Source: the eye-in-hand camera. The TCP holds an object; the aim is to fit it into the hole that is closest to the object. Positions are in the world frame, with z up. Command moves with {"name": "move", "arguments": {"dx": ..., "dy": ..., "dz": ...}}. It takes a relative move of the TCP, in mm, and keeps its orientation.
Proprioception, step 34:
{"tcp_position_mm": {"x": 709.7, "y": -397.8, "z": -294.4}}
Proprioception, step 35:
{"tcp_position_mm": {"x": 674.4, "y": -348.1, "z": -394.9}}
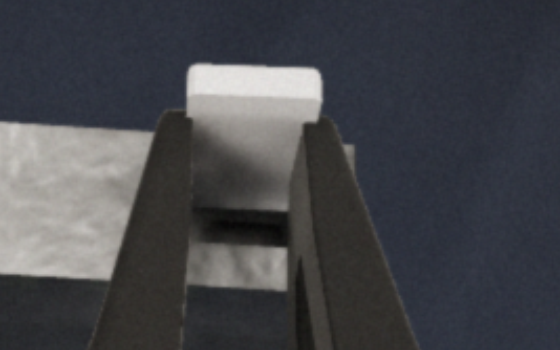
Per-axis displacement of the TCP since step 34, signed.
{"x": -35.3, "y": 49.7, "z": -100.5}

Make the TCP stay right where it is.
{"name": "move", "arguments": {"dx": 0.0, "dy": 0.0, "dz": 0.0}}
